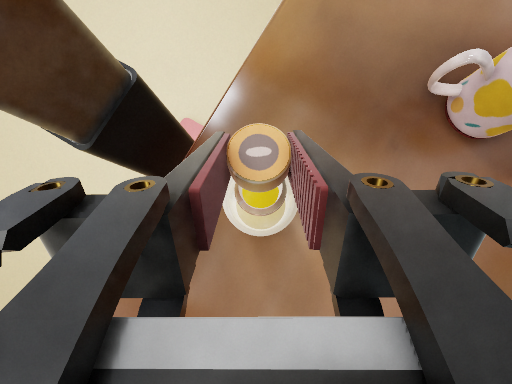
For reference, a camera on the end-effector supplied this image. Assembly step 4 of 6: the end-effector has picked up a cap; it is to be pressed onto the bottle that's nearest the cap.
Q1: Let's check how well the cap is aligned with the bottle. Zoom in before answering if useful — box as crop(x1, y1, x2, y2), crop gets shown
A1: crop(200, 90, 330, 220)
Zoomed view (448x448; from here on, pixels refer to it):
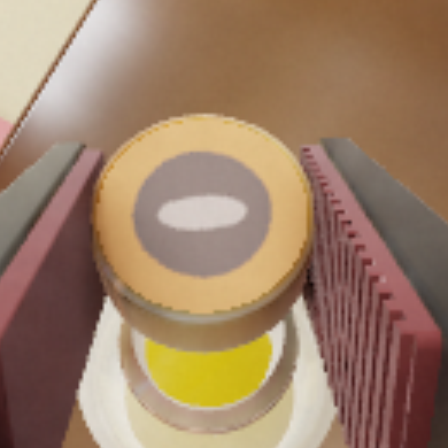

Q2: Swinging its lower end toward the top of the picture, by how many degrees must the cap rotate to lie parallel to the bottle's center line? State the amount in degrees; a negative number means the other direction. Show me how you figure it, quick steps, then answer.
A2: Lower end at [203, 252]
10 mm back along its center line: [202, 224]
If it were straight, that would be at [203, 234]
The difference has a component of 10.8 px toward the top of the picture
At about 6.86 px/mm, that's 10.8 / 6.86 = 1.6 mm
Its rear end leans asin(1.6 / 10) = 9° that way, so its lower end points toward the bottom of the picture
=> 9

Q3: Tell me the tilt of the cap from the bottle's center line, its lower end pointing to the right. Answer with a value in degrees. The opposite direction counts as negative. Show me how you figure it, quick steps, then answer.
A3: Lower end at [203, 252]
10 mm back along its center line: [202, 224]
If it were straight, that would be at [203, 234]
The difference has a component of 0.5 px to the left
At about 7.05 px/mm, that's 0.5 / 7.05 = 0.1 mm
Its rear end leans asin(0.1 / 10) = 1° that way, so its lower end points to the right
=> 1

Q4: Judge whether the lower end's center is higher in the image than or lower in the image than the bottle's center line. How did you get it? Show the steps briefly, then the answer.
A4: Lower end at [203, 252], bottle at [208, 340]
Gap along the axis ≈ 25.6 mm
Pushed straight on, it lands at [204, 287]
Its miss has a component of 53.2 px toward the top of the picture
Scale that way ≈ 5.28 px/mm
Offset = 53.2 / 5.28 = 10.1 mm
=> higher
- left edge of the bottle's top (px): [118, 340]
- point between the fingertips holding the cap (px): [203, 216]
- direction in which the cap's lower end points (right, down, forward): [0.03, 0.28, 0.96]
